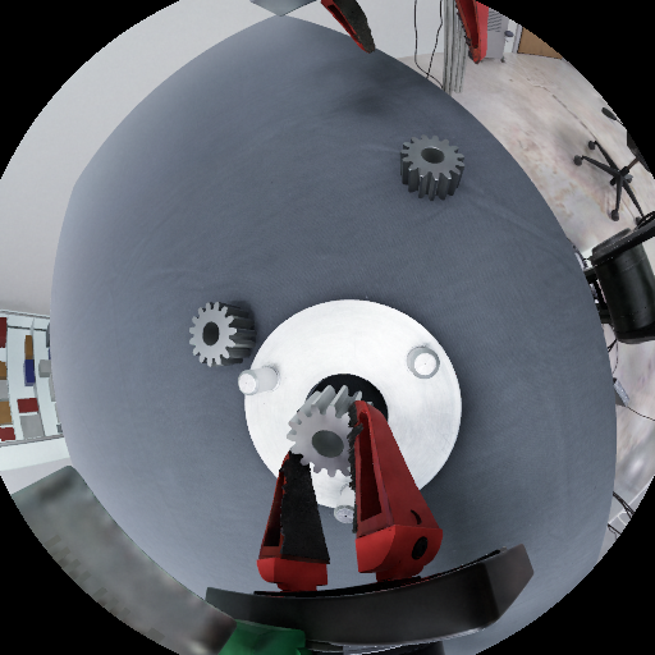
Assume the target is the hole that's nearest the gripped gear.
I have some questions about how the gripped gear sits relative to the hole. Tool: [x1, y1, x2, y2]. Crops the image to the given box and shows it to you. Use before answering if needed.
[250, 340, 420, 510]
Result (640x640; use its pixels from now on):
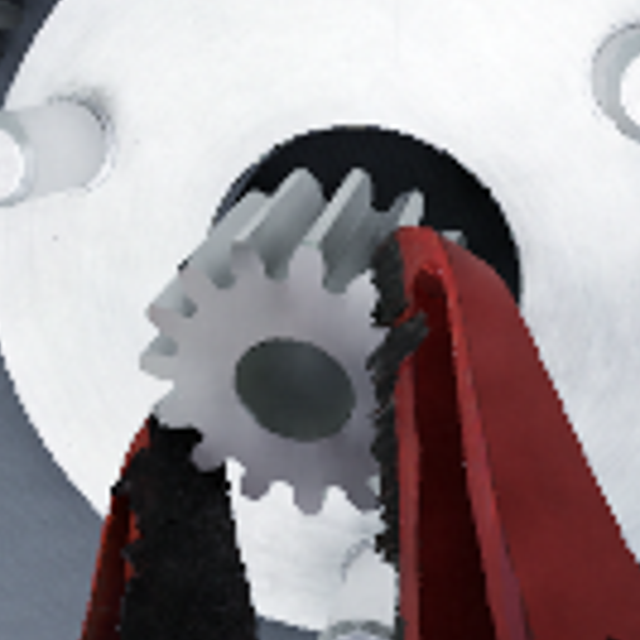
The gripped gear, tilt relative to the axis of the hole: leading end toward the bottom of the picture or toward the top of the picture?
up
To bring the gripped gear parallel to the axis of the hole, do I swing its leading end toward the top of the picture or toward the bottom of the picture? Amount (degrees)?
11° down
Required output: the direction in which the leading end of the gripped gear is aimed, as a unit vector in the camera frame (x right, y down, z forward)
[0.29, -0.12, 0.95]
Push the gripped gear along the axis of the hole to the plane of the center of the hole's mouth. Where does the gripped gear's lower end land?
(355, 283)
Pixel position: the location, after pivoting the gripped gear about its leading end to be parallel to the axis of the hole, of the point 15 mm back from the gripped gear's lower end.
(319, 331)
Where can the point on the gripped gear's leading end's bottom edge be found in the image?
(348, 416)
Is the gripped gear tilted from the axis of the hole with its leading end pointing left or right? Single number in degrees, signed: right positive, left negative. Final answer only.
2
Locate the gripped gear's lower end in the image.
(343, 300)
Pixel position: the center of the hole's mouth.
(358, 286)
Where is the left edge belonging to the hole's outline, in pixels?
(204, 274)
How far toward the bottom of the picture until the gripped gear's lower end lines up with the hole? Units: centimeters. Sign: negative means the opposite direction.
0.03
